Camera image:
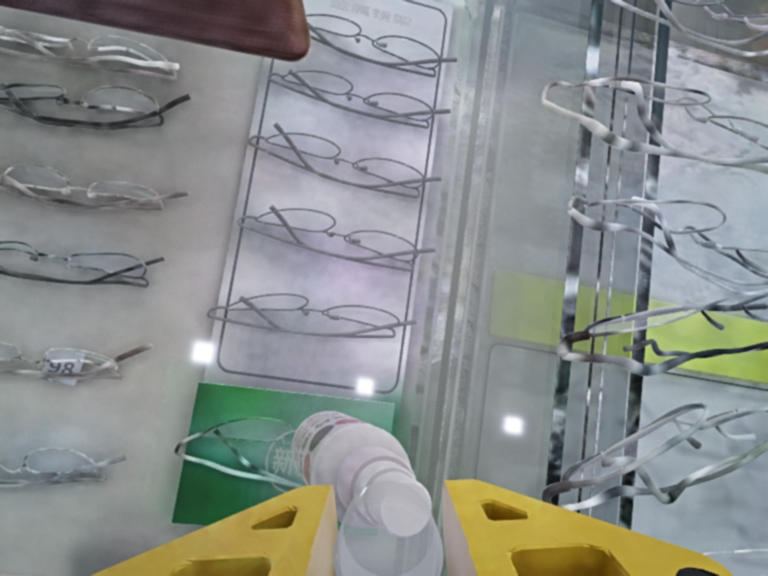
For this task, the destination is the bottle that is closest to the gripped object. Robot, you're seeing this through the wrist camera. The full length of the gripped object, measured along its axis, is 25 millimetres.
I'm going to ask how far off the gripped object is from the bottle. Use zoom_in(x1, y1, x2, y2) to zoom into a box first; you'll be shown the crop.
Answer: zoom_in(210, 326, 460, 576)
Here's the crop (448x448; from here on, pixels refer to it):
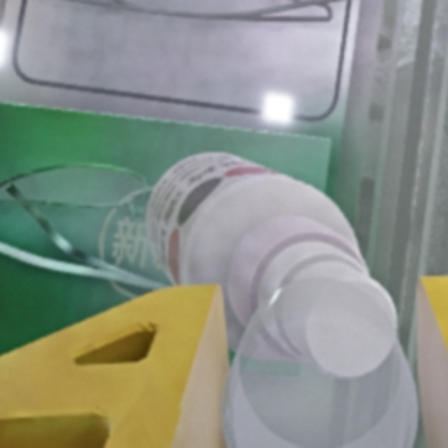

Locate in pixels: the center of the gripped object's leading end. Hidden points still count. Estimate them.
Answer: [319, 361]

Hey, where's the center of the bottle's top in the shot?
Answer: [351, 328]

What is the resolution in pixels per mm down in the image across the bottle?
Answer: 8.4

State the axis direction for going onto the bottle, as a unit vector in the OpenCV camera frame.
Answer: [-0.23, 0.13, 0.96]

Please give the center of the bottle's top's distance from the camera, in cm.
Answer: 14.5 cm

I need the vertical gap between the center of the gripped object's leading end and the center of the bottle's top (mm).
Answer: 23.5

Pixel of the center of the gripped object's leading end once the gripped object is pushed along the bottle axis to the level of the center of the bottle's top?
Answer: [274, 315]

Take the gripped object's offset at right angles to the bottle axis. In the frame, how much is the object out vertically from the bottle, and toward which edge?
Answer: 2.0 mm, toward the top edge

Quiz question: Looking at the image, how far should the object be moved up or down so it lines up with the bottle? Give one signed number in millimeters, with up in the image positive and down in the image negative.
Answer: -2.0 mm

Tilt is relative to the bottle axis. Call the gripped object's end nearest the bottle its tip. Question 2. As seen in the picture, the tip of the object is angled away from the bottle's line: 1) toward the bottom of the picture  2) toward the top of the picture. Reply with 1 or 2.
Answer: 1

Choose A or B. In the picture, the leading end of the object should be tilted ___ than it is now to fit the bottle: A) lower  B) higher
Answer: B
